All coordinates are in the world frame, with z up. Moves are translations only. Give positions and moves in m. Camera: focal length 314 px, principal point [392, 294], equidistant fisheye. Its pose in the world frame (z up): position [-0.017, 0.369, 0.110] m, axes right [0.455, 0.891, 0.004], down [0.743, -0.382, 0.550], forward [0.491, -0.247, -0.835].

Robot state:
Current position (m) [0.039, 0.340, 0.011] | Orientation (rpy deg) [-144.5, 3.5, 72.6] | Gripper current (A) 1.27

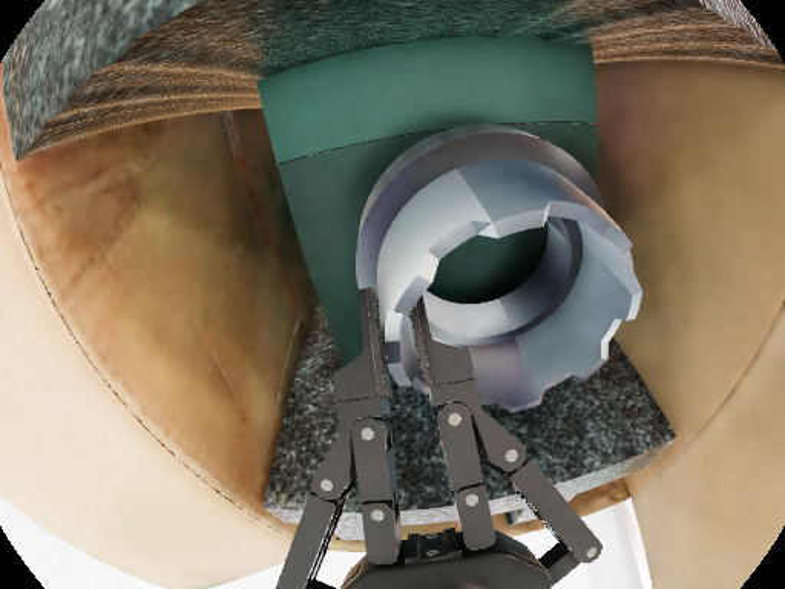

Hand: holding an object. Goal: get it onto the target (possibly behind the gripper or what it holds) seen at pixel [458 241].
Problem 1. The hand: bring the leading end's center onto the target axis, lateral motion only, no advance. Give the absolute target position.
[0.040, 0.331, 0.011]
